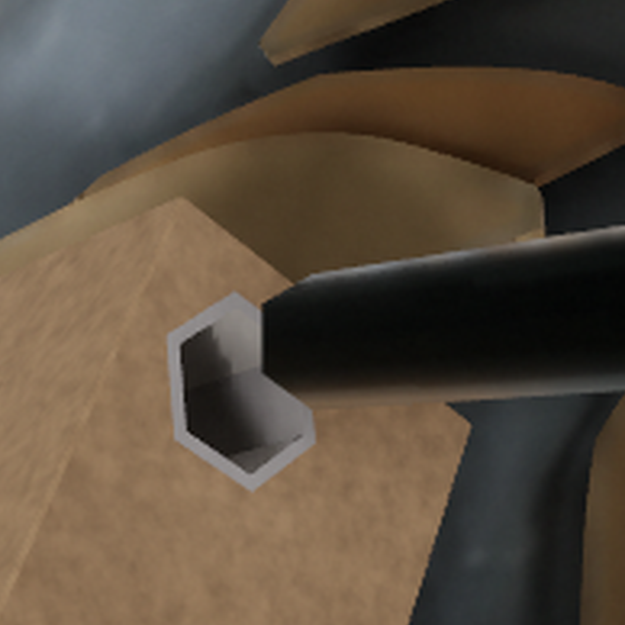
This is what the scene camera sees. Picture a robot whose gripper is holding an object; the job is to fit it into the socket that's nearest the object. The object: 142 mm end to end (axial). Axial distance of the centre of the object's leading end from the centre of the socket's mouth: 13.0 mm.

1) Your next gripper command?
Tilt the object's tail end 7.0° toward the top of the picture and 9.2° away from the viewer, pivoting on its leading end. Shift the object 2 mm toward the bottom of the picture and 5 mm away from the viewer. Then guide it straight in.
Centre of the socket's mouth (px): [243, 390]
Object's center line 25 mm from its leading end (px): [555, 315]
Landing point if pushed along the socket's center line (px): [187, 383]
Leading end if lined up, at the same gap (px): [362, 352]
